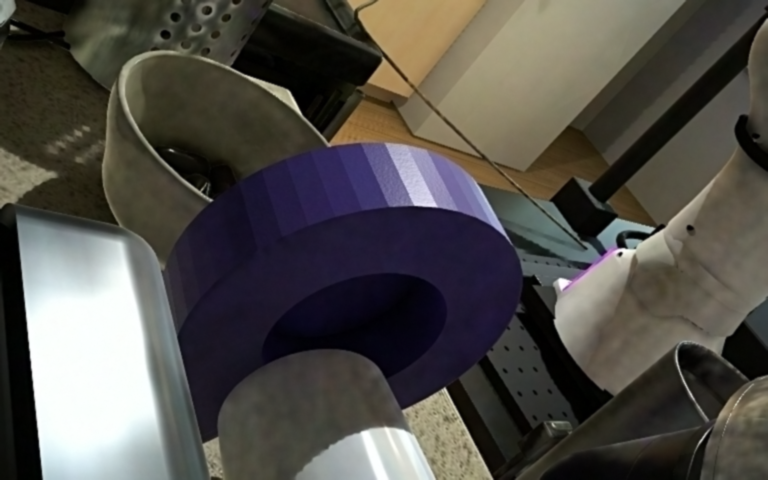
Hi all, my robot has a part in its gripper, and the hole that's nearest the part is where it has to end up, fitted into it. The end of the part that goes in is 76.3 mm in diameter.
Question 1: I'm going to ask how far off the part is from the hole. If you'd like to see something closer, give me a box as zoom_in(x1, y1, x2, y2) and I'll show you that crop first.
zoom_in(40, 30, 490, 480)
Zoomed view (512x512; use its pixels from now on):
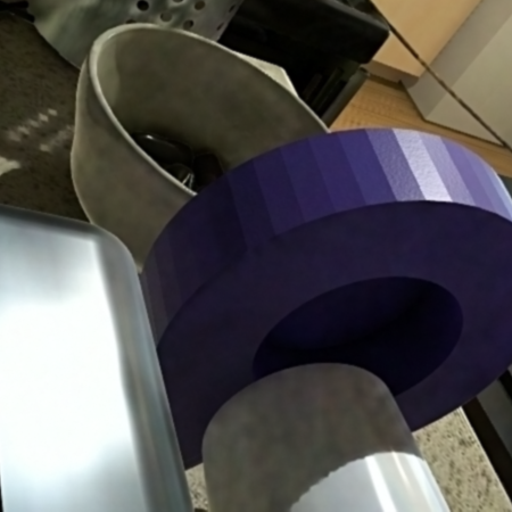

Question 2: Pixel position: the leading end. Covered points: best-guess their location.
(297, 421)

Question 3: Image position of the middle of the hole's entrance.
(360, 350)

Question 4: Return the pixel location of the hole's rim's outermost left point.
(254, 385)

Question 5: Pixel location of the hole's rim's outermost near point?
(344, 285)

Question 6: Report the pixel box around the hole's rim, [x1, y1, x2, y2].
[252, 276, 463, 414]

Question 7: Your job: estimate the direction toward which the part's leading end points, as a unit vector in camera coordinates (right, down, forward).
[-0.31, -0.67, 0.68]

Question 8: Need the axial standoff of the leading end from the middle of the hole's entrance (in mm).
9 mm

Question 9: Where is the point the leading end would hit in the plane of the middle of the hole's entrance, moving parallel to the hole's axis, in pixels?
(291, 401)

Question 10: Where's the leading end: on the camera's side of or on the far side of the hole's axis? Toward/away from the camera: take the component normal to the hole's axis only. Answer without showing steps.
Far side

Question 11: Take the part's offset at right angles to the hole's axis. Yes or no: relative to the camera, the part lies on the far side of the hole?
Yes

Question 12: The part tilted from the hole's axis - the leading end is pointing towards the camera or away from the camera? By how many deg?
Away, 3.3°

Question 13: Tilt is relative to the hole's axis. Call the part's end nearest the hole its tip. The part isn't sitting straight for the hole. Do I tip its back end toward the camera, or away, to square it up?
Away

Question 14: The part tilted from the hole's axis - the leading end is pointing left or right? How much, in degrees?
Left, 1.1°

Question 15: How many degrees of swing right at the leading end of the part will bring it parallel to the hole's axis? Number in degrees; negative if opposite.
1.1

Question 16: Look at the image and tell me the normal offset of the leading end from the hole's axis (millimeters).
35 mm
